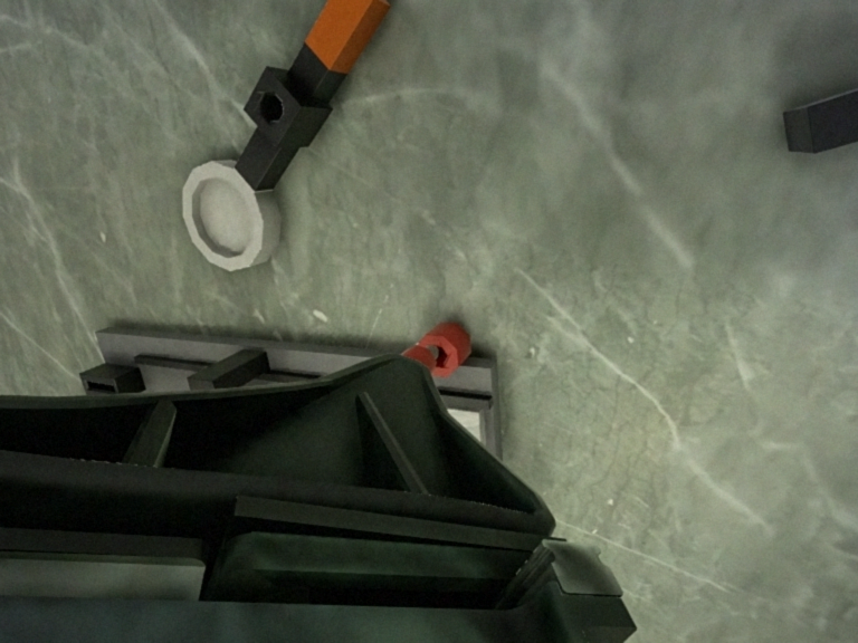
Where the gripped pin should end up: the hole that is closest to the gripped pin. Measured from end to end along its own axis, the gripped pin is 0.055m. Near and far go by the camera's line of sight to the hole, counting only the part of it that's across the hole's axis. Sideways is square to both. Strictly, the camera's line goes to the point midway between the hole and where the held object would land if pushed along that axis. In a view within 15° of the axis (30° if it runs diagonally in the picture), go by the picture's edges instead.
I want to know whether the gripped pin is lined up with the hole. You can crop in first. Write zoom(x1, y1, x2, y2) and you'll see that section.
zoom(370, 280, 490, 400)
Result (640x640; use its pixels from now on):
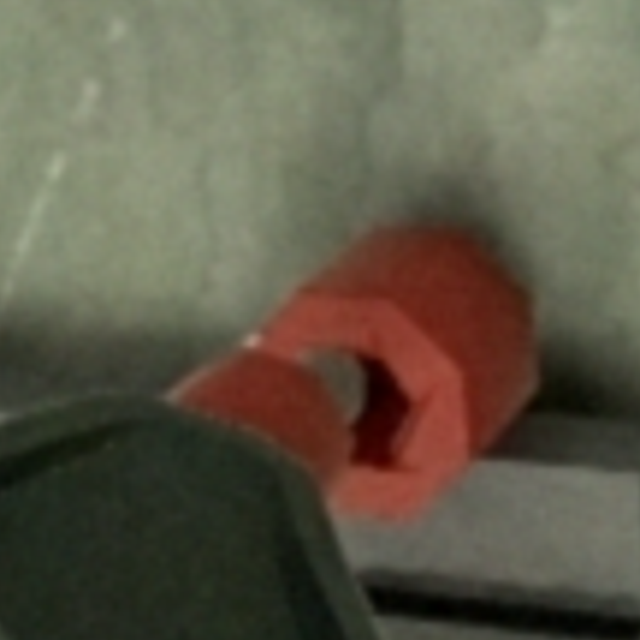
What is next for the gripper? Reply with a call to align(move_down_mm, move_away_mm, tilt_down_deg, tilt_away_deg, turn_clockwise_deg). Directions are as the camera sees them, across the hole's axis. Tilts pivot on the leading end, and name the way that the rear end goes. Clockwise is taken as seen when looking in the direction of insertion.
align(2.4, 4.6, 1, 4, 0)
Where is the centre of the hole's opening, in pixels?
(354, 407)
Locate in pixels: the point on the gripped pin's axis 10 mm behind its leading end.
(285, 421)
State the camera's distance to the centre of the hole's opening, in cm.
18.7 cm
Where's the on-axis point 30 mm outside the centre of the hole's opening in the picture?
(168, 590)
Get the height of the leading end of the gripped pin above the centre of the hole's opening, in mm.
5.3 mm
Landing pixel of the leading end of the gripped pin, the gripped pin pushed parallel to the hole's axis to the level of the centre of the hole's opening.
(370, 347)
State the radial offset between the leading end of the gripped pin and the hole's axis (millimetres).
5.2 mm
